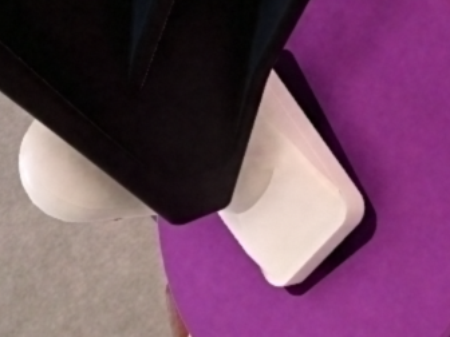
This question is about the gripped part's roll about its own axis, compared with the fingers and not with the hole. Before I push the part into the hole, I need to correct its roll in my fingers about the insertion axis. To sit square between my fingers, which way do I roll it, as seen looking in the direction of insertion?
Counterclockwise

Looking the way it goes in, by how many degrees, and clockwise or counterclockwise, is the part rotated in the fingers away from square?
It's rotated 22° clockwise away from square.

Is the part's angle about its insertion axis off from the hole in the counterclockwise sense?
Yes.

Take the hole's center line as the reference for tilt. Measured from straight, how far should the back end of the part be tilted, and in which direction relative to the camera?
3°, away from the camera

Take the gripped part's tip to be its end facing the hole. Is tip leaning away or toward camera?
away

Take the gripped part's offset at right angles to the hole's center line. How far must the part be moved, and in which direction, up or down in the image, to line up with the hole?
1 mm down

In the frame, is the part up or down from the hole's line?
It's up from the line in the frame.

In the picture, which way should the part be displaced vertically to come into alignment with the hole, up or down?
Down

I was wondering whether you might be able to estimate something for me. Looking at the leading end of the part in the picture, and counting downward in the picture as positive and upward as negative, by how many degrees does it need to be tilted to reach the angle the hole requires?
+7°

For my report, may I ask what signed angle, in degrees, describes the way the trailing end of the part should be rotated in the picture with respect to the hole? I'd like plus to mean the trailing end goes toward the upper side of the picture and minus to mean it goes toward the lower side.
+7°
